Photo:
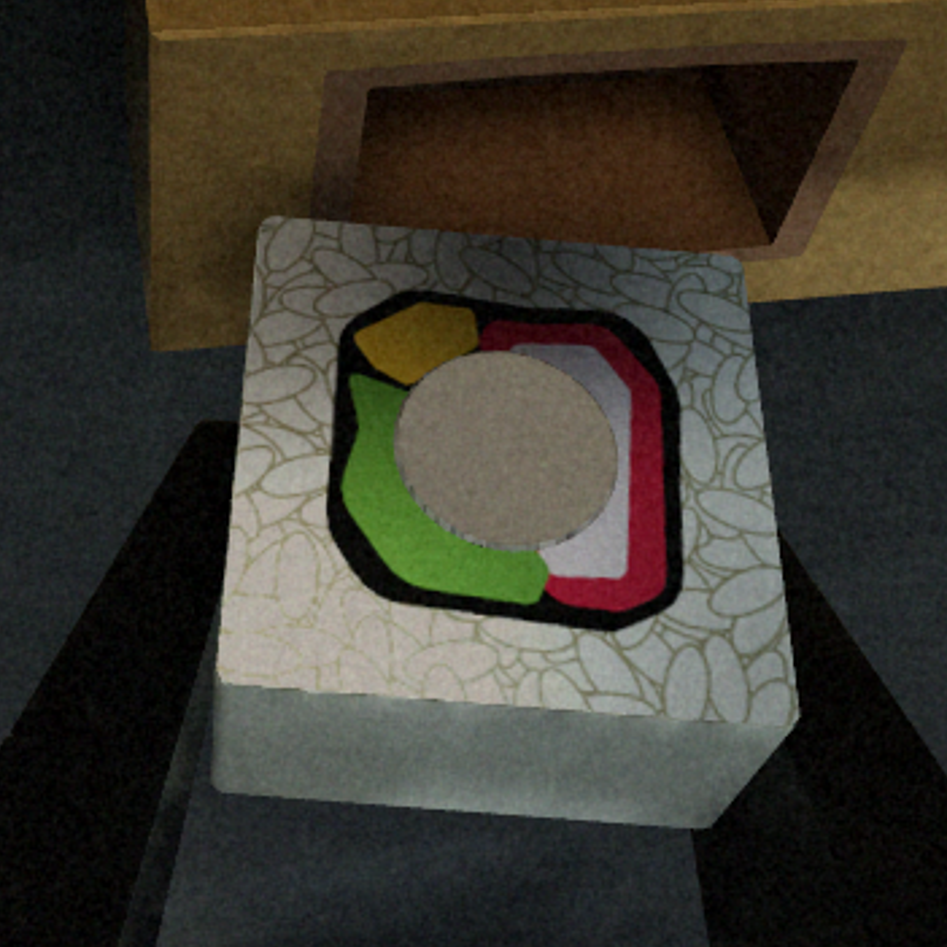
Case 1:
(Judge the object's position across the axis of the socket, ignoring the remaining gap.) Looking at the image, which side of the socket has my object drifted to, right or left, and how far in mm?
Left, 11.8 mm

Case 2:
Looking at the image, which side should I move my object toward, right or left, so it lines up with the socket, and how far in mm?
Right, 11.8 mm

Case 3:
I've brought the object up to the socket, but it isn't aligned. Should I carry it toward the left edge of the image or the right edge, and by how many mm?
The right edge, 11.8 mm

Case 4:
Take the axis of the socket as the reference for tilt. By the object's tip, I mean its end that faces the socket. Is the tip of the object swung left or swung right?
It's swung right.

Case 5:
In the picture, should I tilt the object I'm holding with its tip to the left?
Yes
